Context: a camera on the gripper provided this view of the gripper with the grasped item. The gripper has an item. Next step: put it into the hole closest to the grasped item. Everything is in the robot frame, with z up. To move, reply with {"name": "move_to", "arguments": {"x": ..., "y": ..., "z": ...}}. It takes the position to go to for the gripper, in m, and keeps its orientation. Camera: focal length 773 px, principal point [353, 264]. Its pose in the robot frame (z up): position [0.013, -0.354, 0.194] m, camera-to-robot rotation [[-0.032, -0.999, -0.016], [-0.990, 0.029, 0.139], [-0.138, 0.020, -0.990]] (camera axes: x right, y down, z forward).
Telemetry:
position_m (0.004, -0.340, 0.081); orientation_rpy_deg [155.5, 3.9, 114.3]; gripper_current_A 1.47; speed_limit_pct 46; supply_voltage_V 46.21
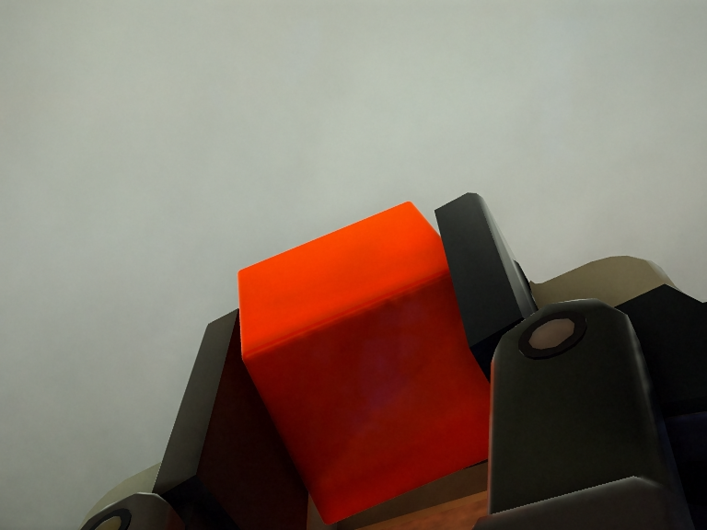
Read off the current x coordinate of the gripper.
0.004
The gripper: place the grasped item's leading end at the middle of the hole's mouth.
{"name": "move_to", "arguments": {"x": 0.000, "y": -0.338, "z": 0.080}}
